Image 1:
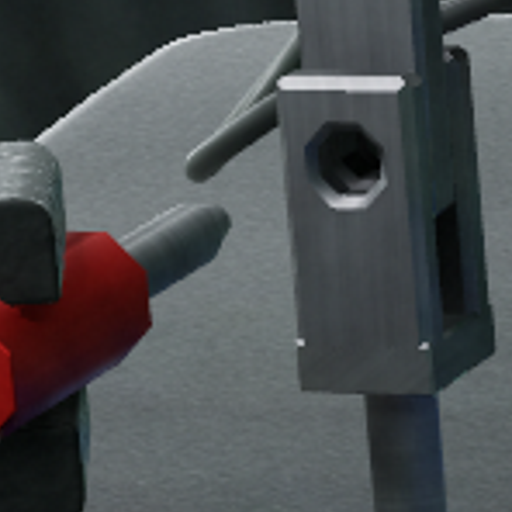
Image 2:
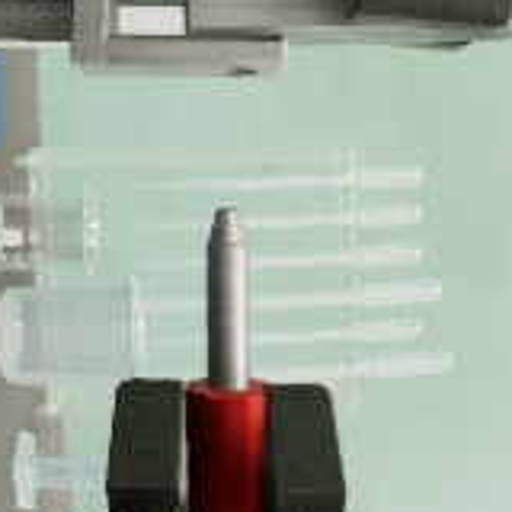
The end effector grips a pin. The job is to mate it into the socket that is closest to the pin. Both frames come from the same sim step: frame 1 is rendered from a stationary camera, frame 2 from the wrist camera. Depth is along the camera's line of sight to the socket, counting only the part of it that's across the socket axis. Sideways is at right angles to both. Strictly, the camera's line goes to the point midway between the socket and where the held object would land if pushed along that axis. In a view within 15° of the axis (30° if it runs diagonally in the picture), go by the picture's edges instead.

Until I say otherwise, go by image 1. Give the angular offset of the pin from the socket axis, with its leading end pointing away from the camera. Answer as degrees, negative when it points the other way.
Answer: 1
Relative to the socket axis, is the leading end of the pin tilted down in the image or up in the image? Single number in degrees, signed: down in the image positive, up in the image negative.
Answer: -1
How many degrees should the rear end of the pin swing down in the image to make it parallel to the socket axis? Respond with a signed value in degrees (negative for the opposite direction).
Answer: -1
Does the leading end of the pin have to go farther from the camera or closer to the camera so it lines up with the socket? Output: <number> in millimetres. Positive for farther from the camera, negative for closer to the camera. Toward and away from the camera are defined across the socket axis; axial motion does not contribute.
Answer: -3.0
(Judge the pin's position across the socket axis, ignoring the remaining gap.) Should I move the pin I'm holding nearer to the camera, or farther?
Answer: I should move it nearer.
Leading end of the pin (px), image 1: (216, 220)
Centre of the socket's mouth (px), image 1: (346, 164)
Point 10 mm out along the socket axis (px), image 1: (291, 195)
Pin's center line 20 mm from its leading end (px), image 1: (100, 289)
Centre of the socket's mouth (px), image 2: (229, 71)
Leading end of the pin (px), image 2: (227, 208)
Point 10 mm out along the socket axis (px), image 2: (229, 151)
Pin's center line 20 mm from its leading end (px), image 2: (227, 372)
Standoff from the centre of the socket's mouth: 16.9 mm
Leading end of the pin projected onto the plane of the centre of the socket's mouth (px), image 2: (227, 67)
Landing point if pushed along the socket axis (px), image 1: (310, 167)
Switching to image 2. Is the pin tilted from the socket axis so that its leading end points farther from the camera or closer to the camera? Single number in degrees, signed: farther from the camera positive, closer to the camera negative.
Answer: -1
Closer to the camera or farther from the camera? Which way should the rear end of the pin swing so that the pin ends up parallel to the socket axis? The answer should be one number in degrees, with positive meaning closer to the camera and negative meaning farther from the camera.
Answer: 1
